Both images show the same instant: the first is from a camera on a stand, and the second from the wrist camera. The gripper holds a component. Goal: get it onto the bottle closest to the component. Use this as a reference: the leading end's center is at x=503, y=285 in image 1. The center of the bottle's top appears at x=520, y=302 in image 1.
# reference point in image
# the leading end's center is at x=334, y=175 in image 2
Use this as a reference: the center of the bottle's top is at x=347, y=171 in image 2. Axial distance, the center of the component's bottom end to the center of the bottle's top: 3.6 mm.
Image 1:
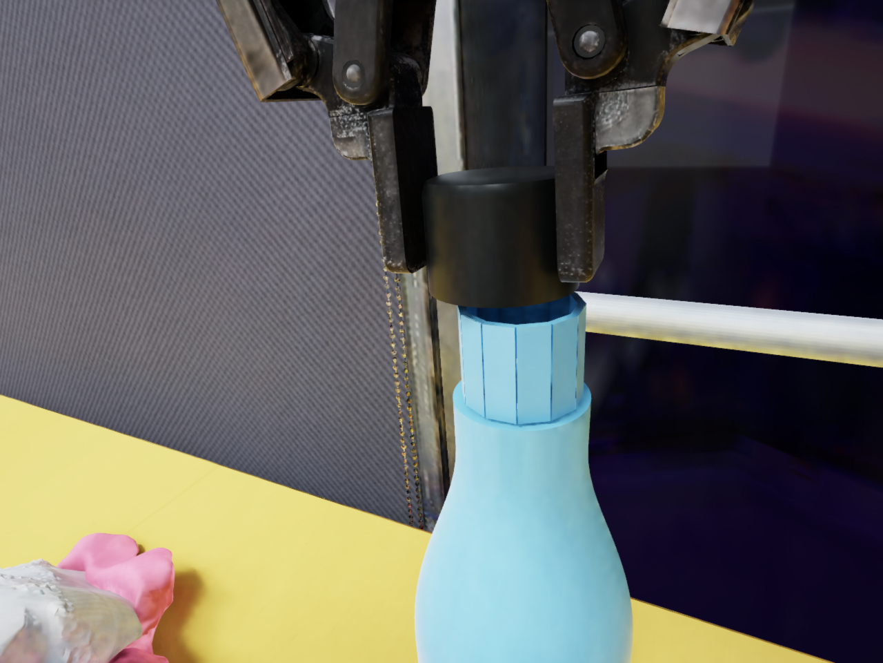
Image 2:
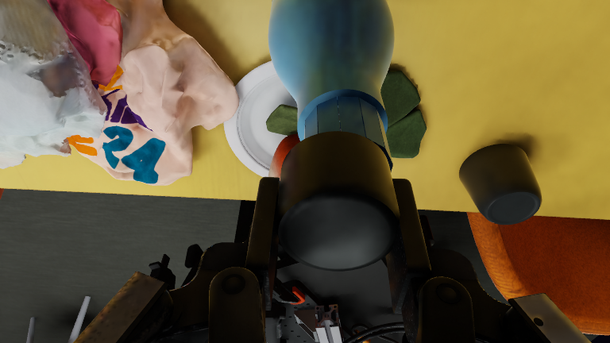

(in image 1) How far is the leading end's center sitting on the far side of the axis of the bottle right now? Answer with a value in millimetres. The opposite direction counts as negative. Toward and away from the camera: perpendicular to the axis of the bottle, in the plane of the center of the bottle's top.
2.8
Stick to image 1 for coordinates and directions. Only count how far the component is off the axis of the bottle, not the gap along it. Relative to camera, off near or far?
Far
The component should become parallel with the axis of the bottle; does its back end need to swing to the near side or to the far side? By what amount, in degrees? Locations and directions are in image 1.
Near side, 3°
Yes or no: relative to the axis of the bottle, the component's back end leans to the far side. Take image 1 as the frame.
Yes
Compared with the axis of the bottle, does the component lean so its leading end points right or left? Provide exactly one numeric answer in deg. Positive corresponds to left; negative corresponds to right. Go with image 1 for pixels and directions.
-1
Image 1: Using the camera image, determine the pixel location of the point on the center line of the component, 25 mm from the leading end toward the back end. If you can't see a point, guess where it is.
x=499, y=184
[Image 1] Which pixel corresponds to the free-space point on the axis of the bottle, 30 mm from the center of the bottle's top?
x=518, y=180
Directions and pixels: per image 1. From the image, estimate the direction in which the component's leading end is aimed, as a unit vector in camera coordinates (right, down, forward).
[0.07, 0.94, 0.33]
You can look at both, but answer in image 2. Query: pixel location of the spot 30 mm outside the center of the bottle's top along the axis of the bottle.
x=355, y=238
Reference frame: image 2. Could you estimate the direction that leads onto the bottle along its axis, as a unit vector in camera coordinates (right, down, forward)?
[0.01, -0.67, 0.74]
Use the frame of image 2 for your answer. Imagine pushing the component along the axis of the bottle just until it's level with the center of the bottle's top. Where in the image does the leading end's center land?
x=334, y=168
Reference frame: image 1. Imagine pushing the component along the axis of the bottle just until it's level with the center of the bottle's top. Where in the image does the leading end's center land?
x=503, y=299
